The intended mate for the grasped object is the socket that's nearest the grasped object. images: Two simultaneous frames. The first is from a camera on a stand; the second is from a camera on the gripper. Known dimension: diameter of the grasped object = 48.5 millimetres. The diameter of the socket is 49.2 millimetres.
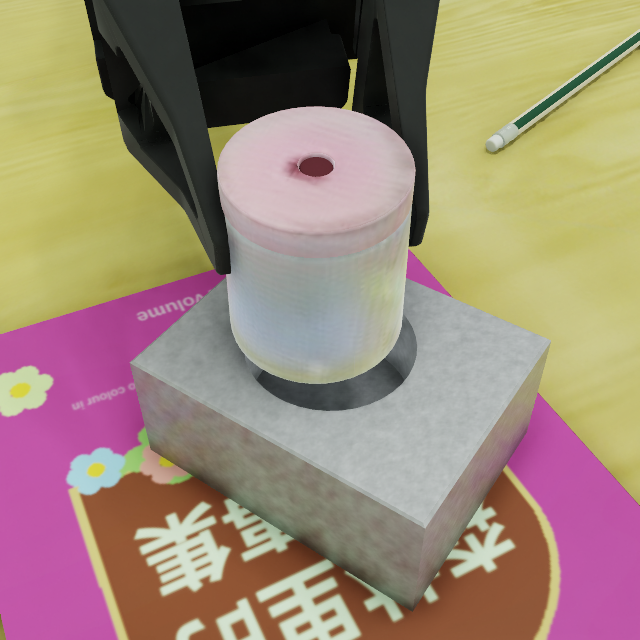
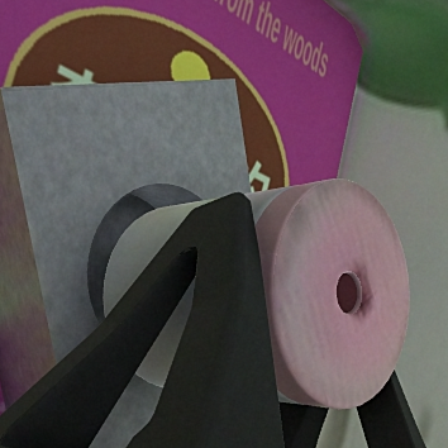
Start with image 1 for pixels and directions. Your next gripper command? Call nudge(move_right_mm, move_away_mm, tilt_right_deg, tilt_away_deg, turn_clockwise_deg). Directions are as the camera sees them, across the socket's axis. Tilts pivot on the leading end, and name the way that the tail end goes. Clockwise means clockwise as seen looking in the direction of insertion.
nudge(4.0, -4.9, -1, 4, 0)
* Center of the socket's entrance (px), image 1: (330, 343)
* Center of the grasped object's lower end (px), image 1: (316, 317)
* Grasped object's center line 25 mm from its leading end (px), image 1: (316, 255)
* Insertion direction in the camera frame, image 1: [0.01, 0.71, 0.71]
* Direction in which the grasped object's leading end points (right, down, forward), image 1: [0.00, 0.65, 0.76]
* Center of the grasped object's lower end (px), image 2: (176, 297)
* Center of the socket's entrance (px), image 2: (166, 273)
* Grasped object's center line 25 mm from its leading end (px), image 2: (243, 295)
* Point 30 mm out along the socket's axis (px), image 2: (240, 275)
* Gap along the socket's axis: 5.4 mm
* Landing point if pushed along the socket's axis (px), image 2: (165, 296)
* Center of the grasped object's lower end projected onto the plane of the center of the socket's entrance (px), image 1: (316, 331)
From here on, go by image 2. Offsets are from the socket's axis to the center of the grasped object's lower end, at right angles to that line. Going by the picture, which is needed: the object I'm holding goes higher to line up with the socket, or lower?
higher
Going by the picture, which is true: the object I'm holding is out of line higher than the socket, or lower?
lower
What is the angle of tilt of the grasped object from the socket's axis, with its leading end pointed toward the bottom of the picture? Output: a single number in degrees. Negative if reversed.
4
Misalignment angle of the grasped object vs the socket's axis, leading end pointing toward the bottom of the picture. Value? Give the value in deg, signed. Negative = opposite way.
4
